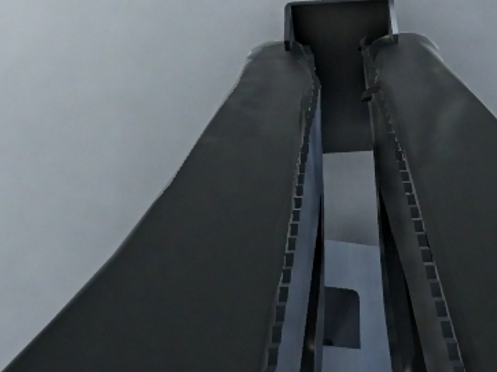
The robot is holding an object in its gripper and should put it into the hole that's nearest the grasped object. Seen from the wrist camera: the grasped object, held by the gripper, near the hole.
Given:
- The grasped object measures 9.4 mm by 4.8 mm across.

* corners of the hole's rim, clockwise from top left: (259,278), (359,290), (360,349), (254,337)
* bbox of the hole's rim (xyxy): [254, 278, 360, 349]
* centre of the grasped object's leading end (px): (350,167)
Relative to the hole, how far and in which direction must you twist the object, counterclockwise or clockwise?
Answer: Twist it 2° clockwise.
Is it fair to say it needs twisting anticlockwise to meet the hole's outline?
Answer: No
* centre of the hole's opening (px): (308,313)
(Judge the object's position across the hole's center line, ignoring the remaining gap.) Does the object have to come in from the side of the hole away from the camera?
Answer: Yes
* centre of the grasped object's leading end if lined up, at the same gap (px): (339,244)
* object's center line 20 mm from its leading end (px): (340,26)
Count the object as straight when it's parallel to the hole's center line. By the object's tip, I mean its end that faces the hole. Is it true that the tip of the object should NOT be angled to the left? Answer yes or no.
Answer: no
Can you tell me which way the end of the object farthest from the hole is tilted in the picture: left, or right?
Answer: Left
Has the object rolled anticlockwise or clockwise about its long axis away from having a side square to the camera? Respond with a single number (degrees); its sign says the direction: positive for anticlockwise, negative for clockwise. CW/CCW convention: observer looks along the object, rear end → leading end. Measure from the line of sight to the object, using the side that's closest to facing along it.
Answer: -1
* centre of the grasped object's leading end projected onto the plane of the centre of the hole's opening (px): (320,239)
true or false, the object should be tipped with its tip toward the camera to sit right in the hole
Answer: true
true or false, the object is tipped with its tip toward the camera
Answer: false
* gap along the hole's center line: 14.1 mm
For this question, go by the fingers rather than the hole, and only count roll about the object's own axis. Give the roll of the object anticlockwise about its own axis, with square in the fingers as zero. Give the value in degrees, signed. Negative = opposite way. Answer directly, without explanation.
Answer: 0
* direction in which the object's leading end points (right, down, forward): [0.05, 0.71, 0.70]
